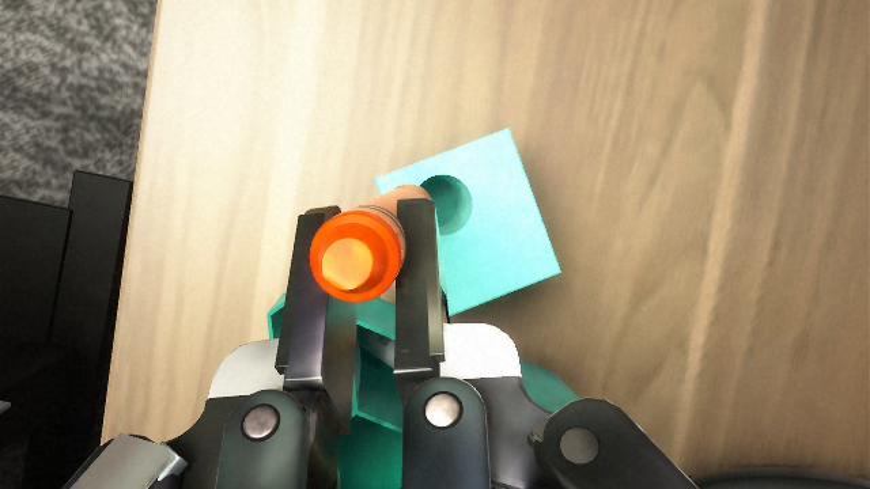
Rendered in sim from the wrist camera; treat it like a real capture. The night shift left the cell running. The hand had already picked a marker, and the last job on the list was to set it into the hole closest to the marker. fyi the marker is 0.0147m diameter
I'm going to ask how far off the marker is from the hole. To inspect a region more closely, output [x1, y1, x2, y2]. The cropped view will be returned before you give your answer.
[270, 90, 480, 300]
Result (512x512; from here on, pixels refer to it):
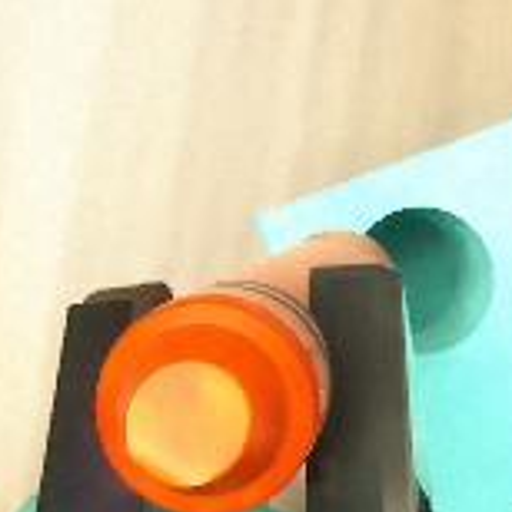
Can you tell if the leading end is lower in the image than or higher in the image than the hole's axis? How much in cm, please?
Lower, 0.04 cm
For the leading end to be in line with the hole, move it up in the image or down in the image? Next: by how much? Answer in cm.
Up, 0.04 cm
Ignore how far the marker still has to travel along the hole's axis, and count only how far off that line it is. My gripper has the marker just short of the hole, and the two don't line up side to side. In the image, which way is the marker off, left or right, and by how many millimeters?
Left, 10.6 mm
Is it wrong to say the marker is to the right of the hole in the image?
Yes
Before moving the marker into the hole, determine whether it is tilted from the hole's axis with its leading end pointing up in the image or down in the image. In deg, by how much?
Up, 2°
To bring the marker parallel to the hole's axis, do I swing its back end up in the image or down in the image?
Up
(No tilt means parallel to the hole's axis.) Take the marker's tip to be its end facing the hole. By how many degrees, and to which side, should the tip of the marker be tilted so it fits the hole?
8° to the left
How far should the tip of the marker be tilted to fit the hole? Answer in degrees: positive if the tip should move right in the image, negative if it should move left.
-8°
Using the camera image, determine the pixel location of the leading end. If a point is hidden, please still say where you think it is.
(340, 285)
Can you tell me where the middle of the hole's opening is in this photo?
(420, 281)
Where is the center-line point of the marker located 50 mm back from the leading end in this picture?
(299, 323)
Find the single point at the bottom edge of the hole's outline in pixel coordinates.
(420, 355)
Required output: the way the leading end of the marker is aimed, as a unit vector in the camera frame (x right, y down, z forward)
[0.05, -0.12, 0.99]
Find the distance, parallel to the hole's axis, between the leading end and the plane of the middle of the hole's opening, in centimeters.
Unclear when looking along the axis: probably 0.00 to 1.40 cm. A look from the side would settle it.
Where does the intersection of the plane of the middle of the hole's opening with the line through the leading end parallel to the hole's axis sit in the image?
(338, 284)
